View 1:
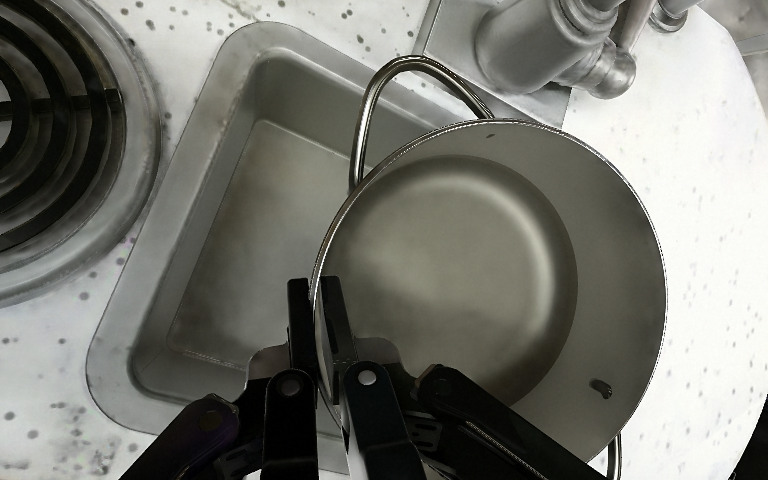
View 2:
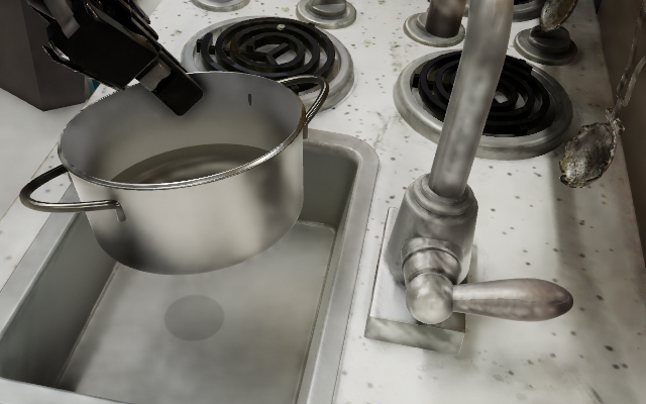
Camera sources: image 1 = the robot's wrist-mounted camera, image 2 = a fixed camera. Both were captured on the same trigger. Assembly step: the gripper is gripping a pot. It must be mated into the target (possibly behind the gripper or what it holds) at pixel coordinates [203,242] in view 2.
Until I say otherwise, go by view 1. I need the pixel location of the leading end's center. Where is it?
[443, 286]
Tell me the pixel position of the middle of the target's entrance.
[423, 284]
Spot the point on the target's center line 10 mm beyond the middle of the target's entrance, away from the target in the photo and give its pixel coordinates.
[432, 284]
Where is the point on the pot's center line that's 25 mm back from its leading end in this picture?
[463, 295]
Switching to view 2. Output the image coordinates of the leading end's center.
[201, 218]
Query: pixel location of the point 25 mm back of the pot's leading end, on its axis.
[194, 181]
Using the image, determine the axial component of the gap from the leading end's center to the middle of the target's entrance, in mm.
19.4
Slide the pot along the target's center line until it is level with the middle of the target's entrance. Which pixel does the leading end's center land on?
[202, 242]
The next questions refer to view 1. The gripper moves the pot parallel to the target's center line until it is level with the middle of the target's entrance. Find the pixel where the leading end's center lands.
[424, 285]
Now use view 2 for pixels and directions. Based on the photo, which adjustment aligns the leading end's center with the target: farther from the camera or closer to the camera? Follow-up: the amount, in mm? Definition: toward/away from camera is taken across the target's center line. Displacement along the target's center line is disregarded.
0.6 mm farther
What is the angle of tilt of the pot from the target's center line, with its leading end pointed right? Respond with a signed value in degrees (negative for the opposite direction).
+7
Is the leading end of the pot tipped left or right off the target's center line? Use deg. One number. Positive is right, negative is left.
+7
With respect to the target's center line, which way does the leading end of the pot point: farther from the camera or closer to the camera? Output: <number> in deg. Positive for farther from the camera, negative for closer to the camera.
-10
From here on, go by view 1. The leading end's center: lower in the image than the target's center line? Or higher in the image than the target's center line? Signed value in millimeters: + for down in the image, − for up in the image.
+0.7
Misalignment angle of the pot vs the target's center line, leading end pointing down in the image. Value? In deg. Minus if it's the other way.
-8
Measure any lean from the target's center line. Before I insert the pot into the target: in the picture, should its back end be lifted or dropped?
Lifted
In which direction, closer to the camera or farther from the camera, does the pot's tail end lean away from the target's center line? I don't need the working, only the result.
Closer
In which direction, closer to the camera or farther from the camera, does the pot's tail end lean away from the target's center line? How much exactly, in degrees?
10 degrees closer
